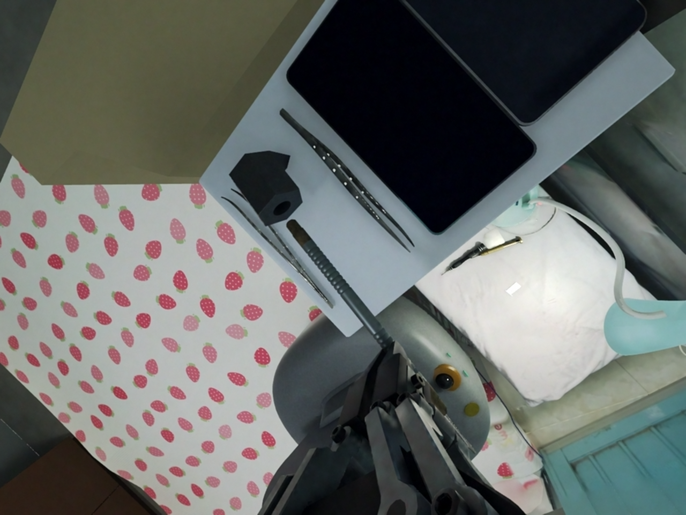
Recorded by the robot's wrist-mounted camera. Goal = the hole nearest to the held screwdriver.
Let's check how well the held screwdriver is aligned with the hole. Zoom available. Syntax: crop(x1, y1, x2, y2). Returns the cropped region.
crop(240, 170, 340, 270)
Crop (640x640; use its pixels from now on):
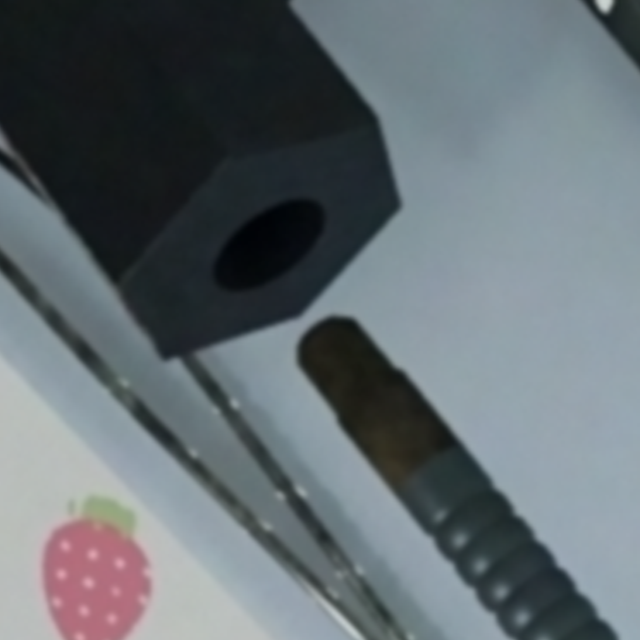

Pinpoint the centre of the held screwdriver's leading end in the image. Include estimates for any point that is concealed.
(319, 333)

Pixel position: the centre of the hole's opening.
(269, 246)

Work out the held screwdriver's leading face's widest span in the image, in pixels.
74 px

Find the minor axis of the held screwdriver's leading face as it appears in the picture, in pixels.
28 px

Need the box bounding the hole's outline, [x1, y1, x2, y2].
[213, 198, 325, 291]

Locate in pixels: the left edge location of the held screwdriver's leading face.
(289, 356)

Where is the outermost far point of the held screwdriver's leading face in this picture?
(327, 344)

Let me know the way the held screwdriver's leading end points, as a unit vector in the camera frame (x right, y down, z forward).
[-0.63, -0.76, 0.16]

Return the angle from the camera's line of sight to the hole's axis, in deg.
62 deg

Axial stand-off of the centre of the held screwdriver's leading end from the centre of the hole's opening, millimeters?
13.9 mm

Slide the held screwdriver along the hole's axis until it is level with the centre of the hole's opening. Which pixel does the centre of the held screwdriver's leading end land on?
(240, 229)

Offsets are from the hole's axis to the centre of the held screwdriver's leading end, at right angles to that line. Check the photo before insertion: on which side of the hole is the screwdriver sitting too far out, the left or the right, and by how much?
The left, 1.3 mm

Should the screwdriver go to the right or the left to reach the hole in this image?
The right

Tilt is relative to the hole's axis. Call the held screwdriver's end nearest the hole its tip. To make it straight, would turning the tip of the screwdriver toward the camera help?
No

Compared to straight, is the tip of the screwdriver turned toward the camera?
Yes

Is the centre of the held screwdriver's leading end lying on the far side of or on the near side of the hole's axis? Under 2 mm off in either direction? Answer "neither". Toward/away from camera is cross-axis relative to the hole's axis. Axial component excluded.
Near side

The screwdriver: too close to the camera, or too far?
Too close

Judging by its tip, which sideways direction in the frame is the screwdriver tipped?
Left

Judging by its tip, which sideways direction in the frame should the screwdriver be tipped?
Right
